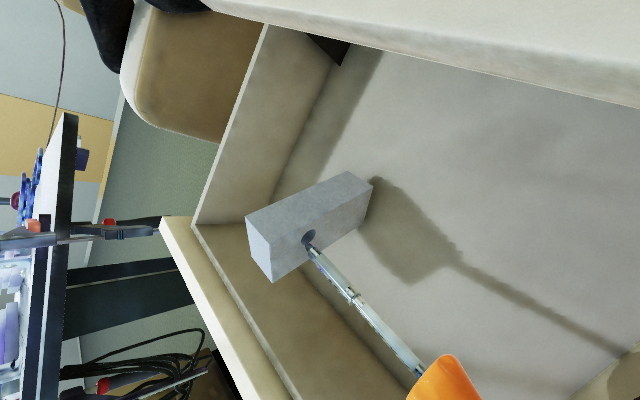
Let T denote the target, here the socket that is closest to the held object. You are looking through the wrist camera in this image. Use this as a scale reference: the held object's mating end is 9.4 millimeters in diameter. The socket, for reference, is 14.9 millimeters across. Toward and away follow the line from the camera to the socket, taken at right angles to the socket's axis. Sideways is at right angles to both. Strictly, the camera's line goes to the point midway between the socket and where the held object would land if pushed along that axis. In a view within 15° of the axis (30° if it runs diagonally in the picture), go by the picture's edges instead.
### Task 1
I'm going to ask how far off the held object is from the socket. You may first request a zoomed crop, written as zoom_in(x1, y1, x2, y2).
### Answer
zoom_in(260, 190, 360, 290)
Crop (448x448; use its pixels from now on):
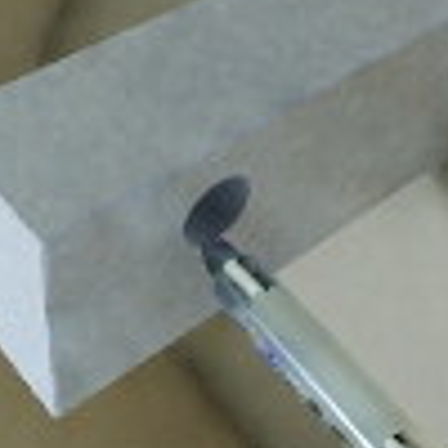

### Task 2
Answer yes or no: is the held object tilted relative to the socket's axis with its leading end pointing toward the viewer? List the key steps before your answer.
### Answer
If it were straight, the held object would be seen about 61° from end-on
It's seen about 49° from end-on
Its tail end leans 61 - 49 = 12° toward the viewer, so its leading end points away from the viewer
Answer: no

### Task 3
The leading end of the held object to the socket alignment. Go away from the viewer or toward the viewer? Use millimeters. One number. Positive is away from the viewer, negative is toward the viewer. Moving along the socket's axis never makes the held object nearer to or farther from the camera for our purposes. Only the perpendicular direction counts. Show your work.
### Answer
Leading end at (201, 238), socket at (217, 211)
Gap along the axis ≈ 2.6 mm
Pushed straight in, it lands at (191, 228)
Its miss has a component of 6.6 px toward the viewer
Scale that way ≈ 2.88 px/mm
Offset = 6.6 / 2.88 = 2.3 mm
Answer: 2.3

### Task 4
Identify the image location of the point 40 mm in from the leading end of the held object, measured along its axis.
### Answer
(345, 398)

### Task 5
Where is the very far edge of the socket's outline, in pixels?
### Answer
(231, 226)

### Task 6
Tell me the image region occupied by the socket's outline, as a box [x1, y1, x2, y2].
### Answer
[183, 176, 249, 246]

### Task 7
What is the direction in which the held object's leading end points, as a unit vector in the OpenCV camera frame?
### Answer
[-0.55, -0.43, 0.72]
